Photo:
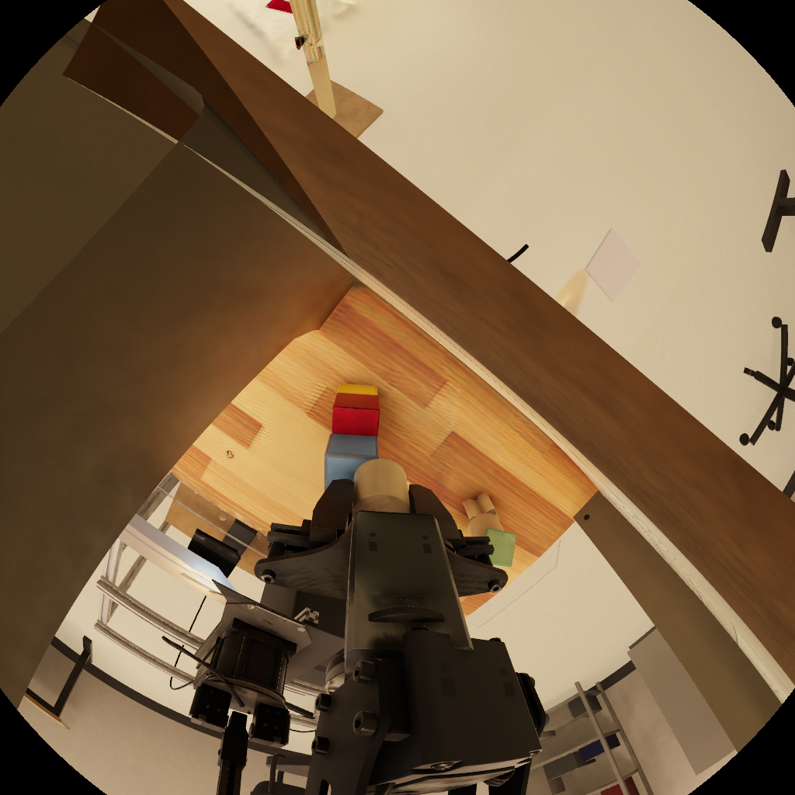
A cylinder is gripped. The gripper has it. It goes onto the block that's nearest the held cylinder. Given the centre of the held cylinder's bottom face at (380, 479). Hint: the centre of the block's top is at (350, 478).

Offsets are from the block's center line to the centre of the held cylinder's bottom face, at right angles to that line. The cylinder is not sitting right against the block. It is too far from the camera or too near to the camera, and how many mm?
Too near to the camera, by 1.5 mm.
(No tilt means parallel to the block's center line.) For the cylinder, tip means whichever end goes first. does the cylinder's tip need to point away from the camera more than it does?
yes
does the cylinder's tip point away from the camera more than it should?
no
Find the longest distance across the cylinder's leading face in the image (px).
52
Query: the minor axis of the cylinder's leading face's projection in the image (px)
40
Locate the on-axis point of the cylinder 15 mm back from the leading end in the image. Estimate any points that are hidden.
(380, 497)
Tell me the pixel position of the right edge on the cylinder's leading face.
(406, 479)
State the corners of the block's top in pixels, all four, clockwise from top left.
(324, 454), (379, 457), (375, 500), (324, 497)
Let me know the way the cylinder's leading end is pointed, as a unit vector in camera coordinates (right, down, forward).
[-0.06, -0.44, 0.90]
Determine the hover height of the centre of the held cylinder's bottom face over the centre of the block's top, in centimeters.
0.24
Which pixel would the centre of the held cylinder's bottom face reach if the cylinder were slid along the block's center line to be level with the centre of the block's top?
(380, 476)
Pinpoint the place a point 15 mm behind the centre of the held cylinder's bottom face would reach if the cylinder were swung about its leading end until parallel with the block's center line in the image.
(381, 494)
